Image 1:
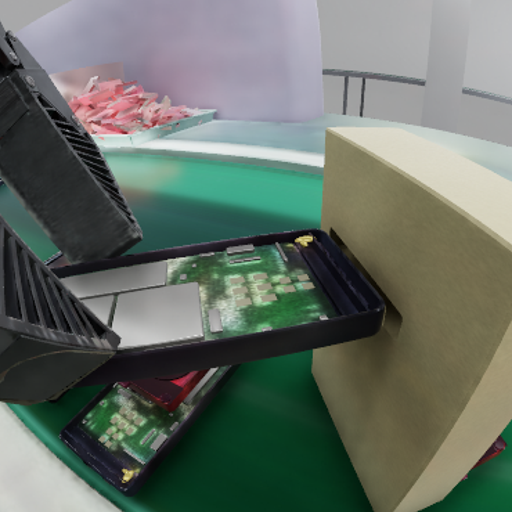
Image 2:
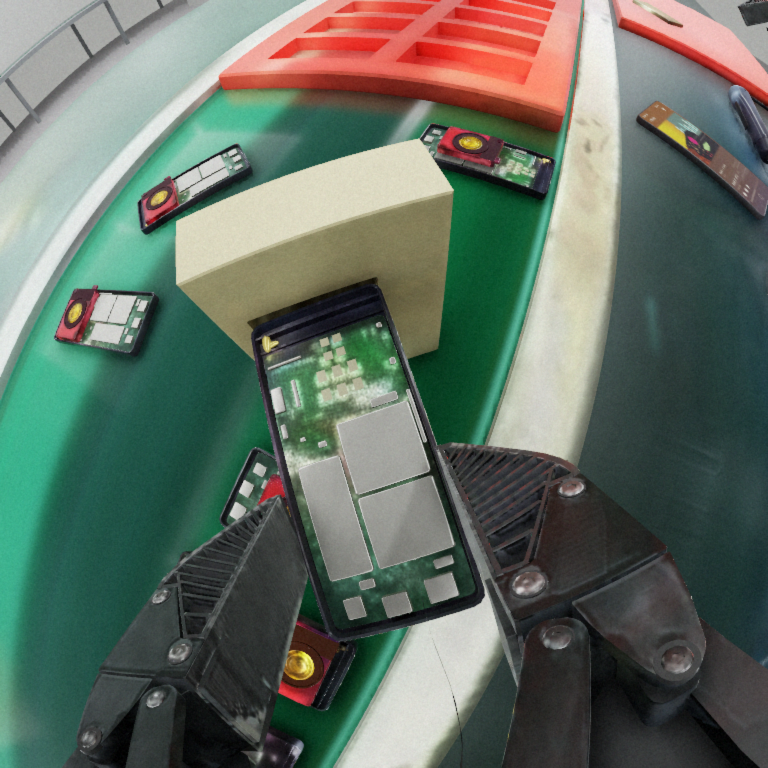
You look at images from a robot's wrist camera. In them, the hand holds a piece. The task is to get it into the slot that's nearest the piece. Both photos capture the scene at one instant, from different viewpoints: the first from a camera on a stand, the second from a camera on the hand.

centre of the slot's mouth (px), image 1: (359, 276)
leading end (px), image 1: (350, 272)
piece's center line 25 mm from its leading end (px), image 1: (268, 285)
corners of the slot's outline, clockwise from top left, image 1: (330, 225), (403, 317), (396, 343), (328, 248)
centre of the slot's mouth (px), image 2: (313, 304)
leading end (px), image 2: (314, 308)
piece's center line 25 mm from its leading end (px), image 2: (331, 369)
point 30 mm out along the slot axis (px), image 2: (333, 376)
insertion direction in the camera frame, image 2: [-0.30, -0.90, 0.32]
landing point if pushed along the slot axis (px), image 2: (312, 301)
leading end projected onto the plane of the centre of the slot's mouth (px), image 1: (360, 270)
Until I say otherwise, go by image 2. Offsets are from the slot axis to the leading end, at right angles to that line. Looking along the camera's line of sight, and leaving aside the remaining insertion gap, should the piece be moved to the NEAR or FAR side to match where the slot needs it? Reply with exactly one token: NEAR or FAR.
FAR
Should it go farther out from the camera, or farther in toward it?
Farther out from the camera, 2.3 mm.
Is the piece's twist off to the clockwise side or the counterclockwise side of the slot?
counterclockwise
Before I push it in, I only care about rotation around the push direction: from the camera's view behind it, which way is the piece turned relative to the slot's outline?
Counterclockwise
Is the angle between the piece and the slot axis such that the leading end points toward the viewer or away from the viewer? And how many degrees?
0°
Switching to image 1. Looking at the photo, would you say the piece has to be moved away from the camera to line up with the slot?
Yes
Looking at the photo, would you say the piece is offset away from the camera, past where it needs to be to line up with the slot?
No
